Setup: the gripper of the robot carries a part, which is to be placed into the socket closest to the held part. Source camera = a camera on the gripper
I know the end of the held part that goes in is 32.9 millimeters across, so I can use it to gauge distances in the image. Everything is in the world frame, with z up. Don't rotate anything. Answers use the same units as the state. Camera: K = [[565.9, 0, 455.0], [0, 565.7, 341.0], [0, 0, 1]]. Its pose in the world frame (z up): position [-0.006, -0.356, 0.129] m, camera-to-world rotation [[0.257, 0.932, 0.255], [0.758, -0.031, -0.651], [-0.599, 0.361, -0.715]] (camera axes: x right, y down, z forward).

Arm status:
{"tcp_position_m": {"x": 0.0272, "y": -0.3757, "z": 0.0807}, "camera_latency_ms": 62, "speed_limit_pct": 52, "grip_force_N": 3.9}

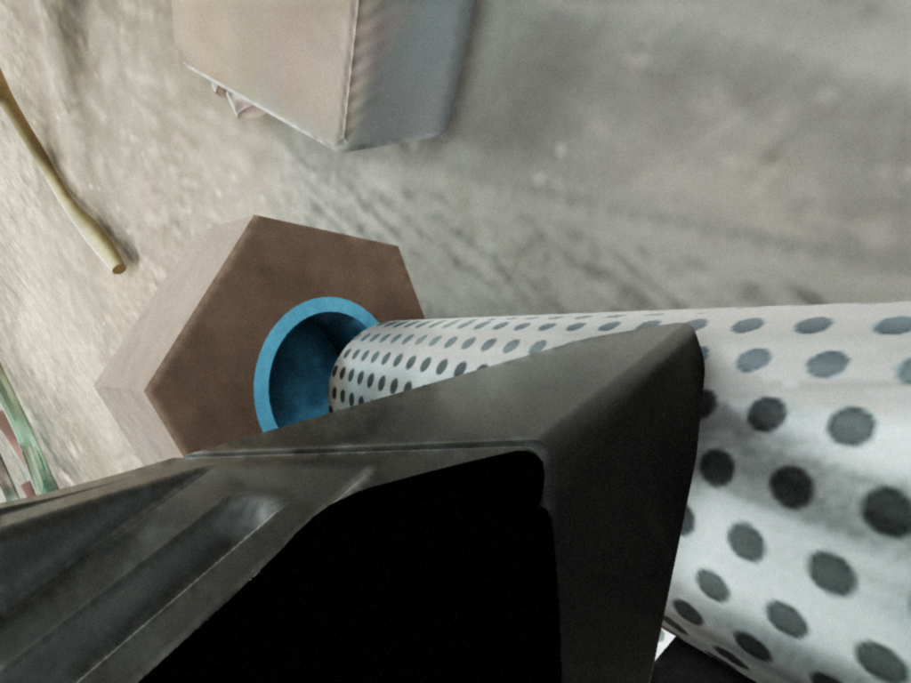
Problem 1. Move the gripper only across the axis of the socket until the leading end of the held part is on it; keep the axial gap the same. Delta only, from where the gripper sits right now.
{"x": -0.0045, "y": 0.0001, "z": 0.0063}
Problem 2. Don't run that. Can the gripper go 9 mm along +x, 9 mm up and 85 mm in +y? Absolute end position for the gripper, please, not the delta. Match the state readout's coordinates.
{"x": 0.0362, "y": -0.2907, "z": 0.0897}
